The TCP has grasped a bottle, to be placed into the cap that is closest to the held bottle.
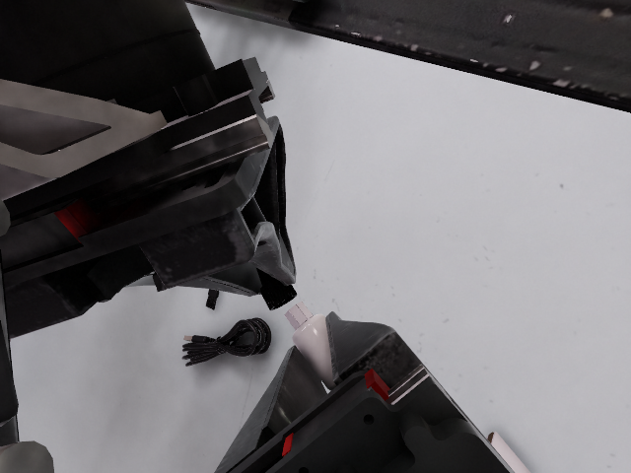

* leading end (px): (293, 308)
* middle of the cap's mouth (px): (284, 302)
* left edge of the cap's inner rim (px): (272, 309)
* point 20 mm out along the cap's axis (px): (303, 338)
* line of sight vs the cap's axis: 83°
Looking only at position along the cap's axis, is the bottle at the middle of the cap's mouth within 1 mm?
no
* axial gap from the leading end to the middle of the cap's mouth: 5.1 mm
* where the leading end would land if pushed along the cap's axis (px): (288, 300)
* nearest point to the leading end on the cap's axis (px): (288, 311)
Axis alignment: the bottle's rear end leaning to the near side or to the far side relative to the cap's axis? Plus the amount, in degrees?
near side, 5°
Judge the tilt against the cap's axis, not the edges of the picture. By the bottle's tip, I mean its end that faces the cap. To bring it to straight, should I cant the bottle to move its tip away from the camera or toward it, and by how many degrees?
Tip toward the camera, 5°
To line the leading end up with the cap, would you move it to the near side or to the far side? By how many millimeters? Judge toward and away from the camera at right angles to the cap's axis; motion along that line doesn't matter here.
Unclear from this view: probably between 11.0 mm to the near side and 6.0 mm to the far side. I'd look again from closer, or from another side.
